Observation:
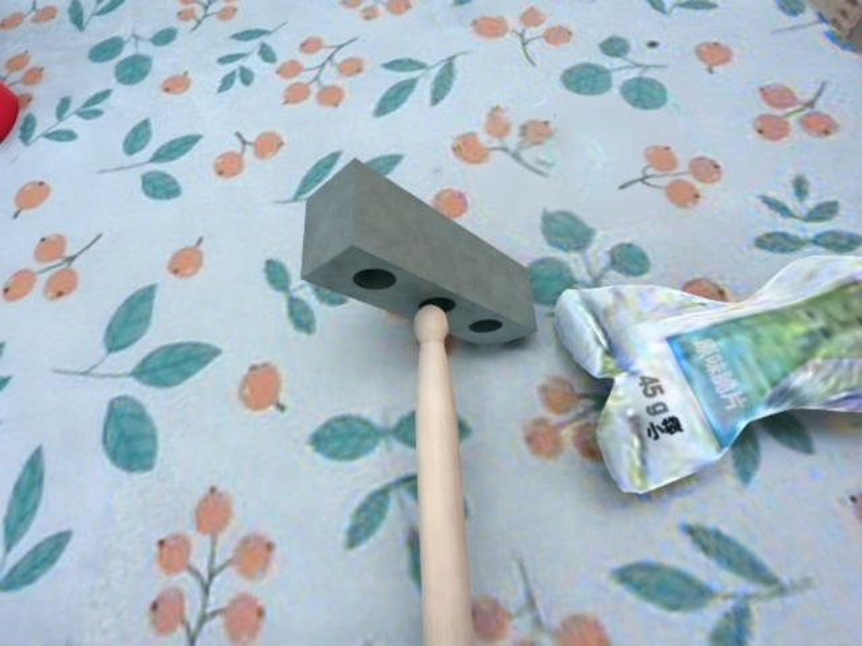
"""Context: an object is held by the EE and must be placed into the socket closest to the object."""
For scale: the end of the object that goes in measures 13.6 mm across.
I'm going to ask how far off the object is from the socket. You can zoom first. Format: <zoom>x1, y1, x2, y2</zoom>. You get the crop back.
<zoom>340, 240, 520, 420</zoom>
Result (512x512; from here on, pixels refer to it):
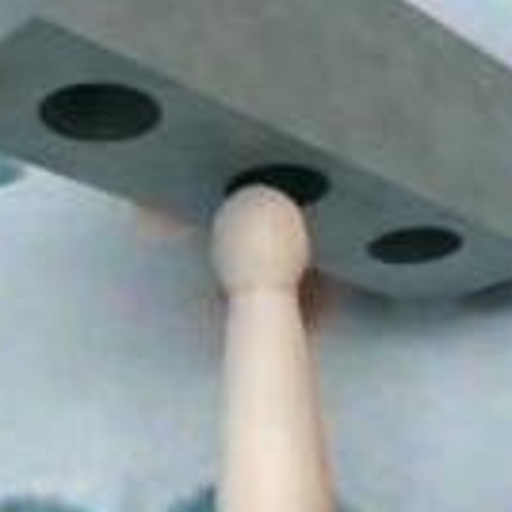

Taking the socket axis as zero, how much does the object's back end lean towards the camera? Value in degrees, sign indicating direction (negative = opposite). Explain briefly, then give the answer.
Leading end at (256, 188)
30 mm back along its center line: (268, 395)
If it were straight, that would be at (267, 390)
The difference has a component of 6.0 px farther from the camera
At about 2.07 px/mm, that's 6.0 / 2.07 = 2.9 mm
Its back end leans asin(2.9 / 30) = 6° that way, so its leading end points closer to the camera
=> -6

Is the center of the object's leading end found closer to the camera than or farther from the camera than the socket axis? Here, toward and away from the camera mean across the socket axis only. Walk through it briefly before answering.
Leading end at (256, 188), socket at (277, 188)
Gap along the axis ≈ 2.8 mm
Pushed straight in, it lands at (255, 170)
Its miss has a component of 18.8 px closer to the camera
Scale that way ≈ 2.98 px/mm
Offset = 18.8 / 2.98 = 6.3 mm
=> closer
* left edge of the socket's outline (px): (223, 191)
